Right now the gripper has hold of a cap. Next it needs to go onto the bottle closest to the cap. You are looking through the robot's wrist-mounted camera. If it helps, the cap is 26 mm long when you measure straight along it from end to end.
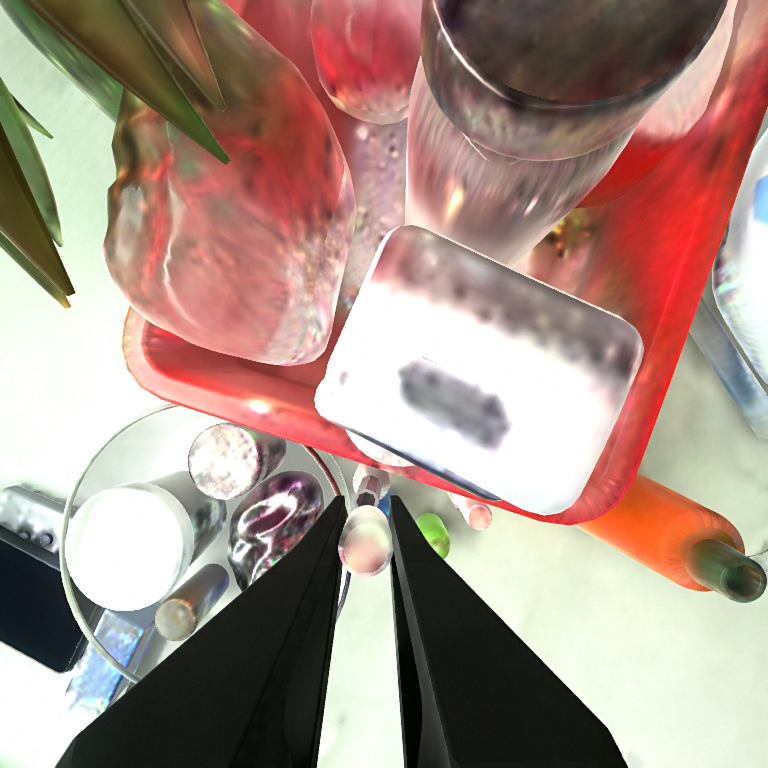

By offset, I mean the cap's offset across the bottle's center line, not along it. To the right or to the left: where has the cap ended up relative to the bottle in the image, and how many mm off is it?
To the right, 2.9 mm
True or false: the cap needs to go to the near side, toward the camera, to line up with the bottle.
False
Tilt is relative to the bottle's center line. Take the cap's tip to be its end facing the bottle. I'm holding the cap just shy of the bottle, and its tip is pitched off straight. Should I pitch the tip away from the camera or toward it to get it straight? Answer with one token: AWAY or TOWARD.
TOWARD
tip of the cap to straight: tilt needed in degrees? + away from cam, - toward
-14°
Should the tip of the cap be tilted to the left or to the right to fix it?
The tip should be tilted to the right.
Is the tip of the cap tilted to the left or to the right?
The tip is tilted to the left.
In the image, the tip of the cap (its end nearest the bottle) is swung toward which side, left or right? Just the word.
left
